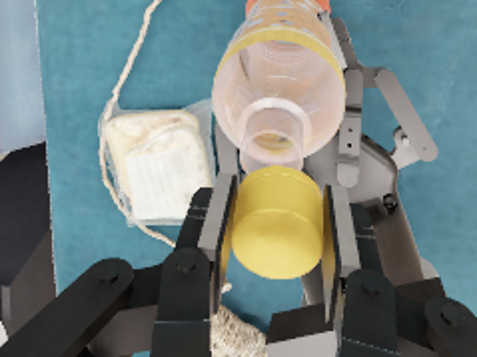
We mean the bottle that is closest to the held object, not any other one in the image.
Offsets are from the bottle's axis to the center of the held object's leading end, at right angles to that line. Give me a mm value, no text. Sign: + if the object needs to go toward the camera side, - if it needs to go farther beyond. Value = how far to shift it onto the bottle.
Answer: 4.0

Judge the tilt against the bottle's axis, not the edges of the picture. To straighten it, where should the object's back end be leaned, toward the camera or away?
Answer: It should be leaned toward the camera.

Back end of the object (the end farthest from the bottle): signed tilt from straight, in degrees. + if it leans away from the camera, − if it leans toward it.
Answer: 5.1°

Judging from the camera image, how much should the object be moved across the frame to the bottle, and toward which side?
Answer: 4.2 mm toward the left

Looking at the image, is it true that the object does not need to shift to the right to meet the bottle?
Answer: Yes

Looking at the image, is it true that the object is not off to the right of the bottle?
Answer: No
